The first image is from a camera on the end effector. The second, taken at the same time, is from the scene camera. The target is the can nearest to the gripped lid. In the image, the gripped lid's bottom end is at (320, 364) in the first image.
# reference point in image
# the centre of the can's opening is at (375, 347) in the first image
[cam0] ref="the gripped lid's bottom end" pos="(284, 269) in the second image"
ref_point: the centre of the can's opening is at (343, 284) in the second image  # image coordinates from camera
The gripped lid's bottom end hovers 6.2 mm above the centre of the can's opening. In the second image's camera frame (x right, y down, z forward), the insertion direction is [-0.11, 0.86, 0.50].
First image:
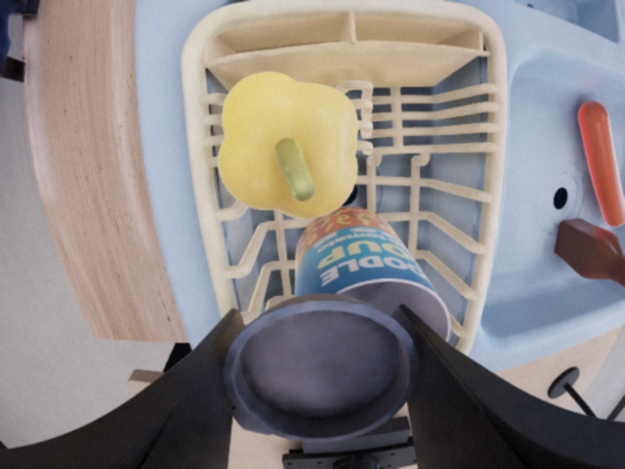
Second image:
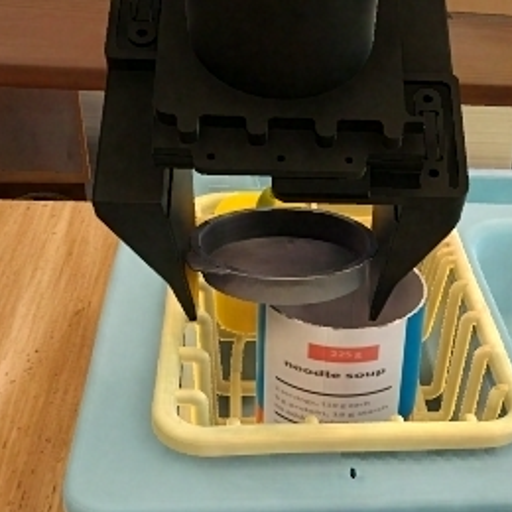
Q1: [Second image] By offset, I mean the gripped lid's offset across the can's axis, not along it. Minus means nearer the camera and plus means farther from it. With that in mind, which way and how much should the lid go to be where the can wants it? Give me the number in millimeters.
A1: +1.8 mm
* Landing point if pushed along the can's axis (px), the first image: (319, 352)
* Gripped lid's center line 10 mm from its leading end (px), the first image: (322, 382)
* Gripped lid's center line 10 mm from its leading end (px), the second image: (285, 243)
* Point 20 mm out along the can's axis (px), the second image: (346, 236)
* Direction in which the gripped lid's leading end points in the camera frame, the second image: [-0.08, 0.91, 0.41]
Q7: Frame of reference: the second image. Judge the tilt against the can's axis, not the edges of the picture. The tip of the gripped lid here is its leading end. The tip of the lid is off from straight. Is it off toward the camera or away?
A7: toward
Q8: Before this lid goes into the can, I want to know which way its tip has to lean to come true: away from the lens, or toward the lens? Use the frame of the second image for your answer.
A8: Away from the lens
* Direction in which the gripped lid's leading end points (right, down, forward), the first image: [-0.02, -0.28, 0.96]
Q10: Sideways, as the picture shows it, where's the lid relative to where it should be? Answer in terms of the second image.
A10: Too far left
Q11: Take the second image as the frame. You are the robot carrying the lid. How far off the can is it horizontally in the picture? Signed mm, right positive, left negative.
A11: -21.4 mm
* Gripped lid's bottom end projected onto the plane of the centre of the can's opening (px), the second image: (284, 284)
